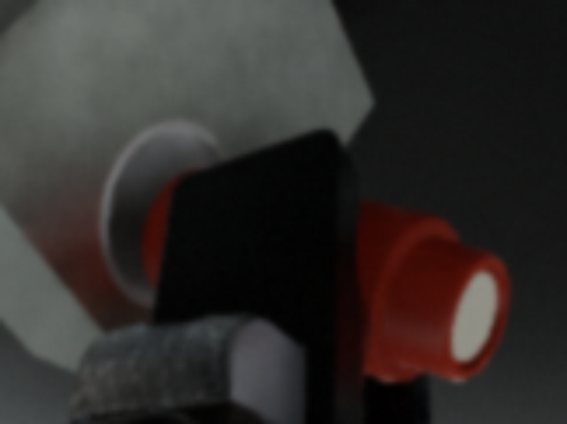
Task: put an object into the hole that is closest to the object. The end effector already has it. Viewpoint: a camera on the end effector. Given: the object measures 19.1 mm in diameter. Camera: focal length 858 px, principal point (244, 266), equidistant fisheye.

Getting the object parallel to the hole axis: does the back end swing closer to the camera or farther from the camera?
farther
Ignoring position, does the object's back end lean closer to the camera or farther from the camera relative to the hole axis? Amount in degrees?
closer, 2 degrees
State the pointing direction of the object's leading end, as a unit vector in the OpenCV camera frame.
[-0.71, -0.22, 0.67]
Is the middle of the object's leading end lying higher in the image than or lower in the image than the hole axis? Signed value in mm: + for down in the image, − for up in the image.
2.1
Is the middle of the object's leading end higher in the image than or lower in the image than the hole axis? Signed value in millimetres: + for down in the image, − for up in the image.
2.1
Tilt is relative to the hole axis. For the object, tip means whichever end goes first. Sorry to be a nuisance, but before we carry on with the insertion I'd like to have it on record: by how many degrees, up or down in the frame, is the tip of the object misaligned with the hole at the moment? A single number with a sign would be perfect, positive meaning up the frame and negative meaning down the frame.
+4°
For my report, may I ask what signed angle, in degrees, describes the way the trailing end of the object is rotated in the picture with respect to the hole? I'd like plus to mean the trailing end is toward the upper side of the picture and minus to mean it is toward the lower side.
-4°
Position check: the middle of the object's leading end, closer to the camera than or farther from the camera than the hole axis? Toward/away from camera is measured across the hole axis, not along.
farther
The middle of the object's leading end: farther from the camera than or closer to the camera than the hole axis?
farther
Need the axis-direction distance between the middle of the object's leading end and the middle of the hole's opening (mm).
1.8 mm
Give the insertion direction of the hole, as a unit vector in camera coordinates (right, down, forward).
[-0.75, -0.16, 0.64]
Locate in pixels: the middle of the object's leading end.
(195, 235)
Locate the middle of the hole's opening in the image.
(173, 215)
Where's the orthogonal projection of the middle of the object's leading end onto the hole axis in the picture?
(183, 217)
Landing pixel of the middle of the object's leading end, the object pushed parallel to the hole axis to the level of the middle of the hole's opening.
(185, 233)
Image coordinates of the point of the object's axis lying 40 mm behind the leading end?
(448, 309)
